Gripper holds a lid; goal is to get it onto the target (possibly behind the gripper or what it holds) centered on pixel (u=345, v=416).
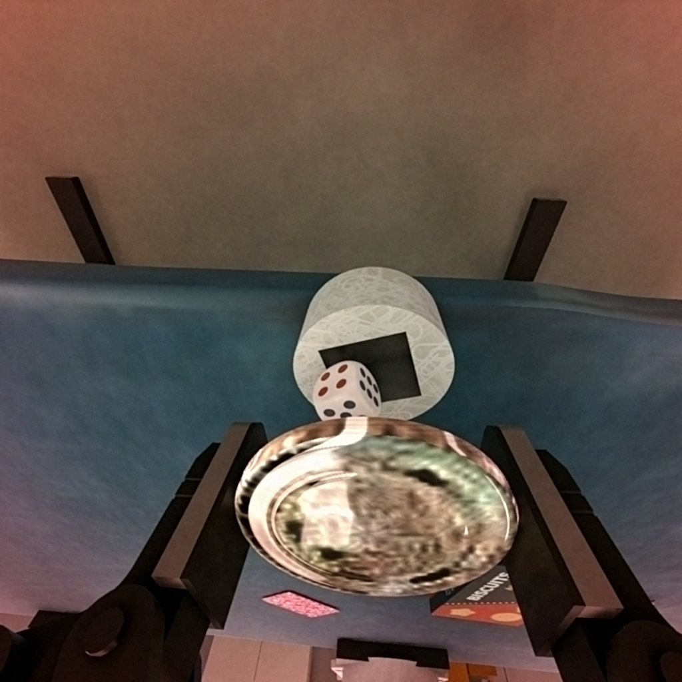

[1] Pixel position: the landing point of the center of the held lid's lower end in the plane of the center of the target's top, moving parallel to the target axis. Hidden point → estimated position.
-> (370, 406)

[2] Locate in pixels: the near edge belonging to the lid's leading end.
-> (378, 417)

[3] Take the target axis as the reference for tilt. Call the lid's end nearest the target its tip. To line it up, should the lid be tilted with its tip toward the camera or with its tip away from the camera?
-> Tilt it 6° with its tip toward the camera.

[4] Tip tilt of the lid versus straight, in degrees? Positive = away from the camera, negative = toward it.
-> +6°

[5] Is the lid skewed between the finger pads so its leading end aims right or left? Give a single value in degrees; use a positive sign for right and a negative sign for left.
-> 0

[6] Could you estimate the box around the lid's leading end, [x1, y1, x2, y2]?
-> [239, 416, 512, 580]

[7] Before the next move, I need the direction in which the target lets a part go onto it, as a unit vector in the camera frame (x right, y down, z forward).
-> [0.07, -0.59, 0.80]

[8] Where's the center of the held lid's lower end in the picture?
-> (370, 515)

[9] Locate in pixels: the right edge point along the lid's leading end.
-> (508, 527)

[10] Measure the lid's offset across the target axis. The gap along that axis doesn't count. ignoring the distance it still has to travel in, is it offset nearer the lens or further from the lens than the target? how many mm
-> nearer the lens, 5.2 mm

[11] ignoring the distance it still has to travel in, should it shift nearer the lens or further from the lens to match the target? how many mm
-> further from the lens, 5.2 mm
